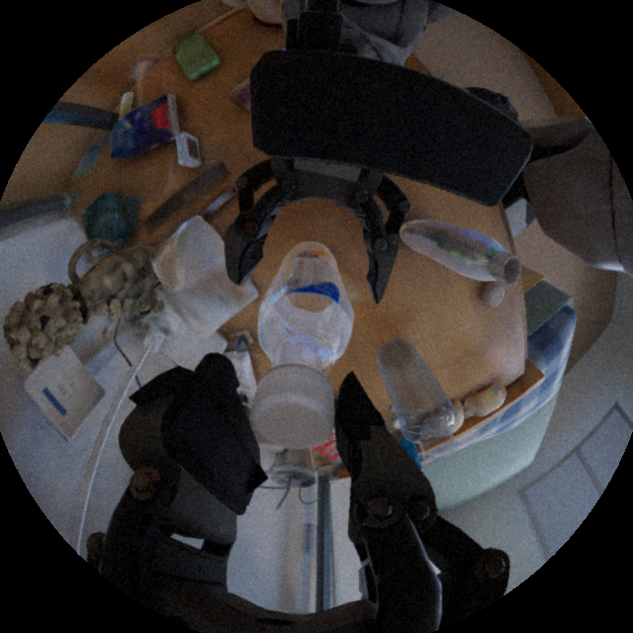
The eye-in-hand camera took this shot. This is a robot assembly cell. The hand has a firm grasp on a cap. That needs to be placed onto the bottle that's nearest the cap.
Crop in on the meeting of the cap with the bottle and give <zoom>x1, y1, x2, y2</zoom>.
<zoom>210, 300, 370, 460</zoom>
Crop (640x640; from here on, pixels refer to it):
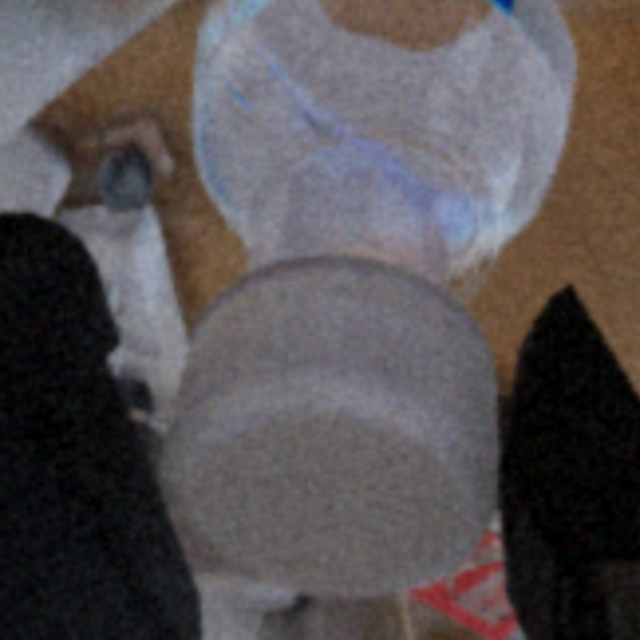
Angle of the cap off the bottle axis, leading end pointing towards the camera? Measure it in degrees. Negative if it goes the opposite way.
-4
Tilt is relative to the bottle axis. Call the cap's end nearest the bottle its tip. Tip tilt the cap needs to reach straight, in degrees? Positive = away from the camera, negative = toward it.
-4°
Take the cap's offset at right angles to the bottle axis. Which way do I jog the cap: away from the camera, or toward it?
away
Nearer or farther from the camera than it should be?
nearer
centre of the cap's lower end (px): (341, 377)
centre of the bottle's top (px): (345, 316)
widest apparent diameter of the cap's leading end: 306 px
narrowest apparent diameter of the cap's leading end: 224 px
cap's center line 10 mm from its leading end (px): (333, 449)
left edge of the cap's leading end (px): (190, 357)
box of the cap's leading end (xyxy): [191, 251, 494, 478]
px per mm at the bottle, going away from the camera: 6.4
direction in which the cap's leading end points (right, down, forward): [0.00, -0.38, 0.92]
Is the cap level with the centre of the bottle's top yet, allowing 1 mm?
no
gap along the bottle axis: 15.6 mm
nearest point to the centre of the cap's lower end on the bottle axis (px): (336, 417)
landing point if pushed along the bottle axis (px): (350, 276)
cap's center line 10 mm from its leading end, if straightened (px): (334, 454)
